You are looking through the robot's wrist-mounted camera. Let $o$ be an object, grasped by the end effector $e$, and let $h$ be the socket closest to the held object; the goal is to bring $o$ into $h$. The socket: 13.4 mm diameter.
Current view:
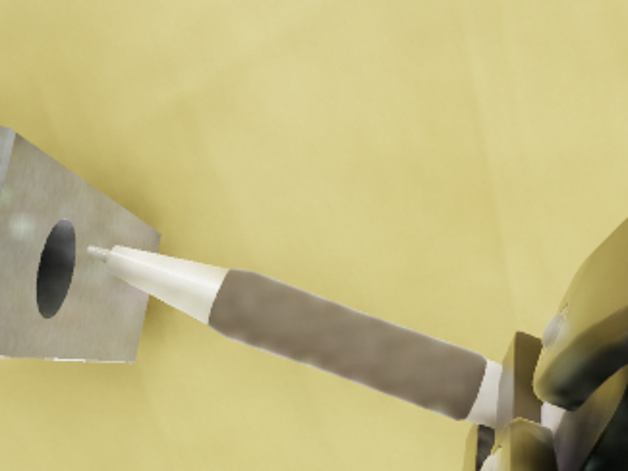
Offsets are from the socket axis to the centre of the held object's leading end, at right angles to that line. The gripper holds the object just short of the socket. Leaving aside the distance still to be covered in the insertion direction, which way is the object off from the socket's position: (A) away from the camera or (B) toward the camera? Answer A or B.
A
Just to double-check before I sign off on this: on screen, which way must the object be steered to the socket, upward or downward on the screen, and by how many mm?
Downward, 3.2 mm
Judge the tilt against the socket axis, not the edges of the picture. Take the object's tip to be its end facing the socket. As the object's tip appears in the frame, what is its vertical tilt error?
Tip tilted up
